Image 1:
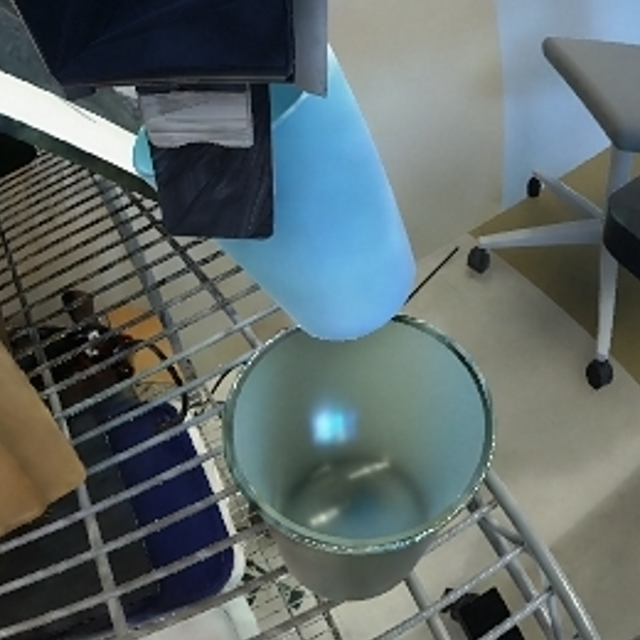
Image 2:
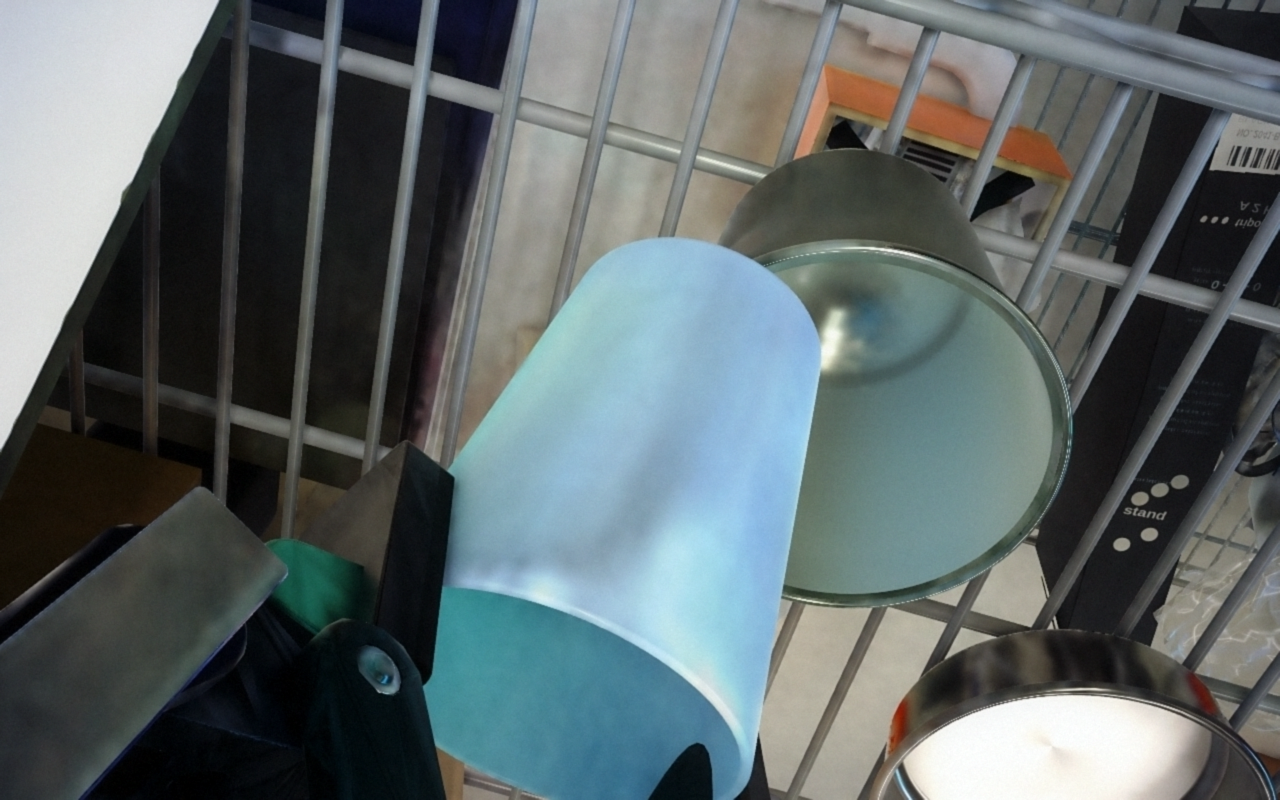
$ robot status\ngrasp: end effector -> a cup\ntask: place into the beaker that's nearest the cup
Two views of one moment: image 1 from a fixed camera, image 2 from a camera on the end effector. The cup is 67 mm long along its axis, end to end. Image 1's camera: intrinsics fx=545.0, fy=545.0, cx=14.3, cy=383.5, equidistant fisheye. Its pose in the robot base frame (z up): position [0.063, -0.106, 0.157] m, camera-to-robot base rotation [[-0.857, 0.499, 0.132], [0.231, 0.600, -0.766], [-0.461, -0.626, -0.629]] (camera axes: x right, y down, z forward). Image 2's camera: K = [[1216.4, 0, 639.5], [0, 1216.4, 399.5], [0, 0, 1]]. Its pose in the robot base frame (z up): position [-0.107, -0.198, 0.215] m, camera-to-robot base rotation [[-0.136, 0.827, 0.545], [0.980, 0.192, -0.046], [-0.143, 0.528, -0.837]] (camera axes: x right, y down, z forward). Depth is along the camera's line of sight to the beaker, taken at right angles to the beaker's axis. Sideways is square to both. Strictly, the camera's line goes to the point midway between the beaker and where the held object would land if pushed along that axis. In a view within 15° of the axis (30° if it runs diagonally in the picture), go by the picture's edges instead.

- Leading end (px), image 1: [352, 284]
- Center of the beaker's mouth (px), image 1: [359, 411]
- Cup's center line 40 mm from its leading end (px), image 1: [289, 178]
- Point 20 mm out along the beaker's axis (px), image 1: [359, 359]
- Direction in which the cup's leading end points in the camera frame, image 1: [0.72, 0.52, 0.46]
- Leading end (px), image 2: [698, 333]
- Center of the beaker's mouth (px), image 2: [844, 444]
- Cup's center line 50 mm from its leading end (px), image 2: [593, 596]
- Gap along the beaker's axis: 10.6 mm
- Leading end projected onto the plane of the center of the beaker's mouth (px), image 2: [704, 301]
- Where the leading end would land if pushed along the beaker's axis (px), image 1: [354, 311]
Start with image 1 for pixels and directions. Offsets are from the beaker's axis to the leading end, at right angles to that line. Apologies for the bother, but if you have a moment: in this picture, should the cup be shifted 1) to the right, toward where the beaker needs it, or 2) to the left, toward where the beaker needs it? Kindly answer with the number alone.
1
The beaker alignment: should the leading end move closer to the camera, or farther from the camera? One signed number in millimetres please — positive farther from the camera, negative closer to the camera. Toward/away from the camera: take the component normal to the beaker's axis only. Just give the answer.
-35.7
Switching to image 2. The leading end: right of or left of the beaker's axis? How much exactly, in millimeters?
Left, 25.4 mm
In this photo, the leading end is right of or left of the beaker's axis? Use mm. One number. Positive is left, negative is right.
25.4
